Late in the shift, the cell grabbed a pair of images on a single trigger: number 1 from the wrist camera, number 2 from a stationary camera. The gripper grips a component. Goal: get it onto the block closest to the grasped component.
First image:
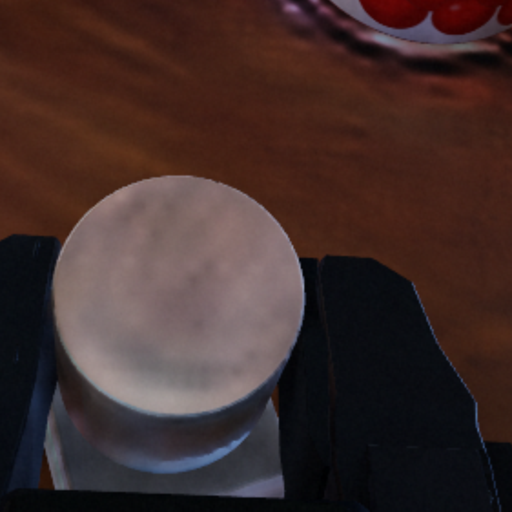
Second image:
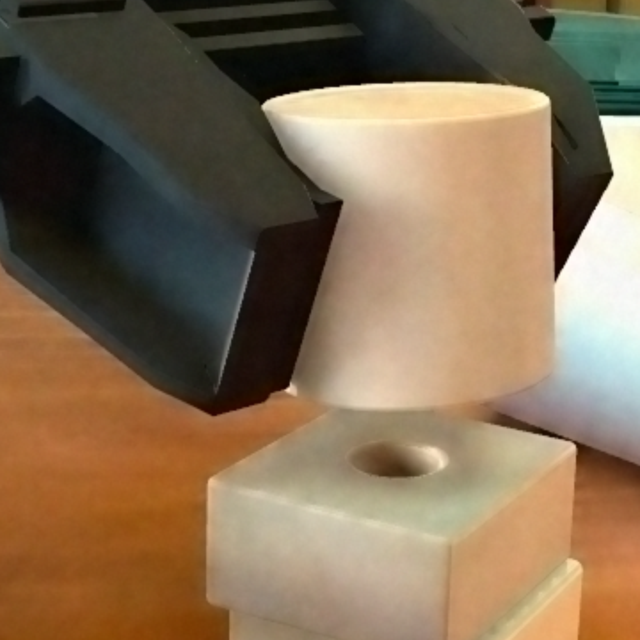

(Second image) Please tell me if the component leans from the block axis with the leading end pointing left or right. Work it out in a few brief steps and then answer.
Leading end at [416, 371]
20 mm back along its center line: [409, 188]
If it were straight, that would be at [424, 190]
The difference has a component of 14.7 px left
At about 9.6 px/mm, that's 14.7 / 9.6 = 1.5 mm
Its rear end leans asin(1.5 / 20) = 4° that way, so its leading end points right
Final answer: Right

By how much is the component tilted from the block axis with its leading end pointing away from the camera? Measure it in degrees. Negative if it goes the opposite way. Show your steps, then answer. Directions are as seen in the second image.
If it were straight, the component would be seen about 71° from end-on
It's seen about 74° from end-on
Its rear end leans 74 - 71 = 3° away from the camera, so its leading end points towards the camera
Final answer: -3

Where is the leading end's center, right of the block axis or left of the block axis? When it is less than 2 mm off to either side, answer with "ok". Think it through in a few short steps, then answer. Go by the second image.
Leading end at [416, 371], block at [400, 459]
Gap along the axis ≈ 10.8 mm
Pushed straight on, it lands at [412, 464]
Its miss has a component of 12.6 px right
Scale that way ≈ 9.2 px/mm
Offset = 12.6 / 9.2 = 1.4 mm
Final answer: ok

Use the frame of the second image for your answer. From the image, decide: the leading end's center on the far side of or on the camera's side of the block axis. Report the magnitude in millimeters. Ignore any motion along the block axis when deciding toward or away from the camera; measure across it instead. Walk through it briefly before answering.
The second image: leading end at [416, 371], block at [400, 459]
The first image: leading end at [167, 363], block at [163, 405]
Let g be the gap along the axis, d the offset away from the second image's camera, and s the offset to the right in the second image
s ≈ 1.4 mm
In the second image it looks 9.4 mm out along the axis: 0.93 g + 0.38 d = 9.4
In the first image it looks 5.7 mm out along the axis: 0.35 g - 0.72 d + 0.59 s = 5.7
Solving: g = 10.7 mm, d = -1.5 mm
Final answer: 1.5 mm to the camera's side
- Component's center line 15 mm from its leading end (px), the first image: [173, 328]
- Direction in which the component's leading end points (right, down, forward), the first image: [-0.15, 0.50, 0.85]
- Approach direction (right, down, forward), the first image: [-0.13, 0.59, 0.80]
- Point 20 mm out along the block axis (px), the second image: [407, 284]
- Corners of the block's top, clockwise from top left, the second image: [201, 478], [356, 392], [581, 441], [453, 541]
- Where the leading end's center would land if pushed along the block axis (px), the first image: [164, 391]

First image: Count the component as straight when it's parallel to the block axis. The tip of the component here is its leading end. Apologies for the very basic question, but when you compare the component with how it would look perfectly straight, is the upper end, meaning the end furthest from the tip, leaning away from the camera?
No

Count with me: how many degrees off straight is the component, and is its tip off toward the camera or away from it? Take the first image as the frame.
5 degrees, away from the camera.
